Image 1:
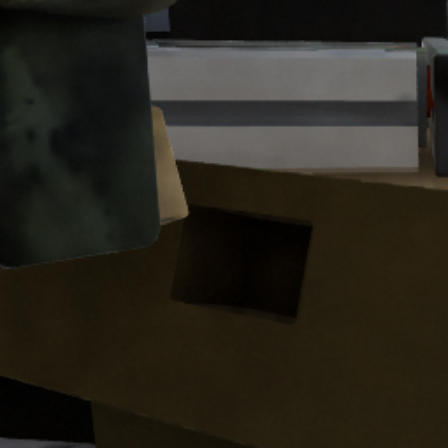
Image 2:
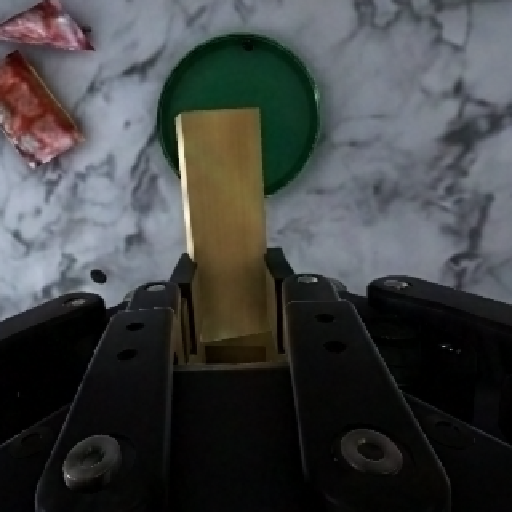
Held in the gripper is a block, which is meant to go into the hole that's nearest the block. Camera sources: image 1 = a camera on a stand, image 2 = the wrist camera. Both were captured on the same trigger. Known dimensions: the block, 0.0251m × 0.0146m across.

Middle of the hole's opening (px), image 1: [238, 261]
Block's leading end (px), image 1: [114, 185]
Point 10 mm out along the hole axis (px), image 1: [188, 254]
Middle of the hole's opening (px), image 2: [233, 359]
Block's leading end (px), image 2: [231, 328]
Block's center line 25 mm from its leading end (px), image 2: [226, 262]
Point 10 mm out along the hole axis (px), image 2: [231, 341]
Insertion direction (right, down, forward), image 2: [0.10, 0.90, 0.42]
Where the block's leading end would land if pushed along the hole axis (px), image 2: [235, 374]
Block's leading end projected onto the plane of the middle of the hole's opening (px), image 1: [240, 212]
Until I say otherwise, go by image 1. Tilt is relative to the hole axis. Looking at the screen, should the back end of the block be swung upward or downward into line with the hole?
upward
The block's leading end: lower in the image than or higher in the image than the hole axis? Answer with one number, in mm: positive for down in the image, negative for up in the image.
-7.6
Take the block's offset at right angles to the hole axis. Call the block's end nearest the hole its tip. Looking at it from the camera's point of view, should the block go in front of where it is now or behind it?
front
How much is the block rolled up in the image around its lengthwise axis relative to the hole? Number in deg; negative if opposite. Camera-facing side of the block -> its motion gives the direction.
19.6
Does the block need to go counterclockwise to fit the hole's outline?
No
